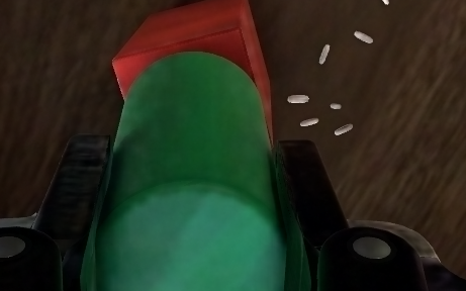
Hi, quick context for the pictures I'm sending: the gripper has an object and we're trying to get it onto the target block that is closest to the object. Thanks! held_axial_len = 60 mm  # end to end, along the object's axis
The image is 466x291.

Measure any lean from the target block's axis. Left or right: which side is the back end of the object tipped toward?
Right

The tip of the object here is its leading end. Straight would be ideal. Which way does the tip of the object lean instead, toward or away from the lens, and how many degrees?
Toward the lens, 5°

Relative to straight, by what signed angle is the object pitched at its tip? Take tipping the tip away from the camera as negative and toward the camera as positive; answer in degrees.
+5°
